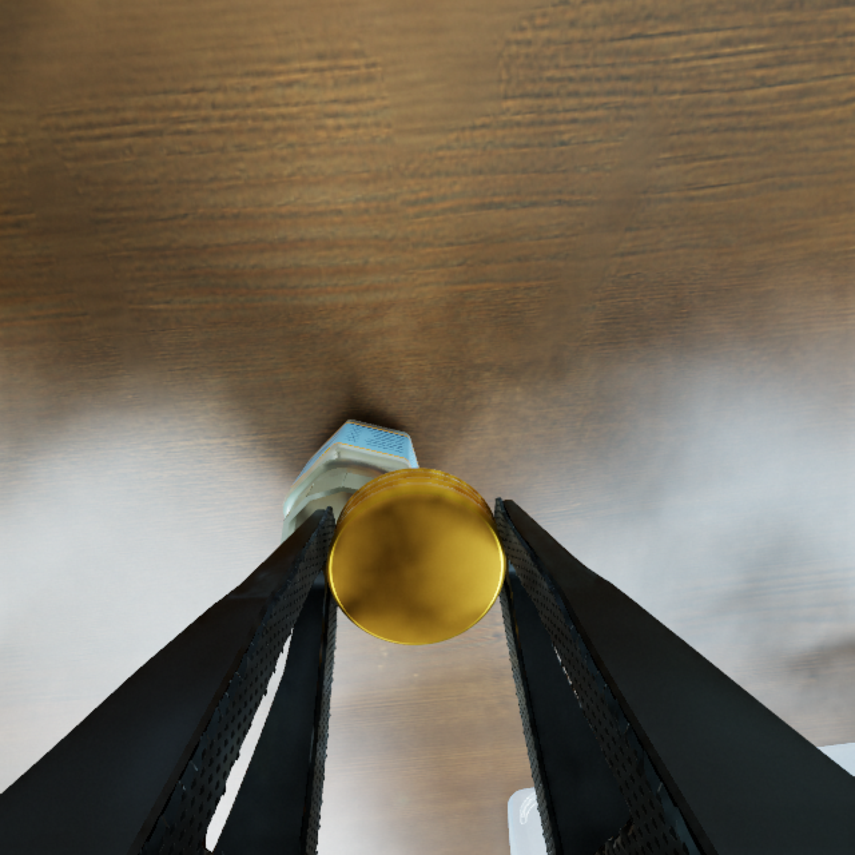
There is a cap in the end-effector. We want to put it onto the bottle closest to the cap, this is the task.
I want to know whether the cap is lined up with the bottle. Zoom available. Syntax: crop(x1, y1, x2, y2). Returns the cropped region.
crop(160, 320, 560, 720)
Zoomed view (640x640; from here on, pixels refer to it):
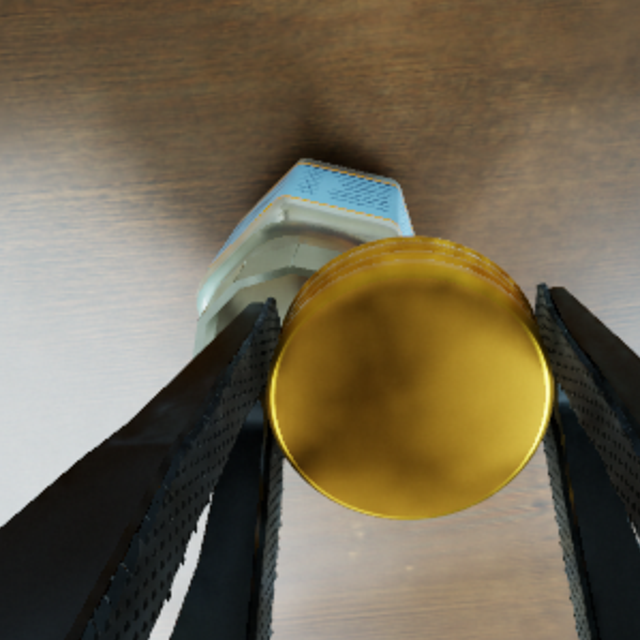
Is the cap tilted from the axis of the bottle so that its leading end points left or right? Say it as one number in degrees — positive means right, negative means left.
0.6
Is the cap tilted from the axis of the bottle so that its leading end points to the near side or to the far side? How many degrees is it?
far side, 4.4 degrees
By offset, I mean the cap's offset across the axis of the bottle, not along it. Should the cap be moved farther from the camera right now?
Yes
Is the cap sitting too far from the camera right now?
No
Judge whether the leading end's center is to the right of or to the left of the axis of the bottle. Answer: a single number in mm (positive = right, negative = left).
17.3
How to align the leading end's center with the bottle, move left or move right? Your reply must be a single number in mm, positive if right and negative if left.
-17.3
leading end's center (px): [410, 358]
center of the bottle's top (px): [300, 363]
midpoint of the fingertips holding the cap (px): [409, 328]
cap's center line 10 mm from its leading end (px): [411, 397]
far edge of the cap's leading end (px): [393, 470]
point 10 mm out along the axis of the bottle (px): [289, 404]
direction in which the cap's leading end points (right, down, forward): [-0.04, -0.23, 0.97]
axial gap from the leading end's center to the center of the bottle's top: 4.3 mm
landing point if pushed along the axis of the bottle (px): [410, 342]
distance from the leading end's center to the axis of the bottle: 18.4 mm
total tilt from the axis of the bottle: 4.4 degrees
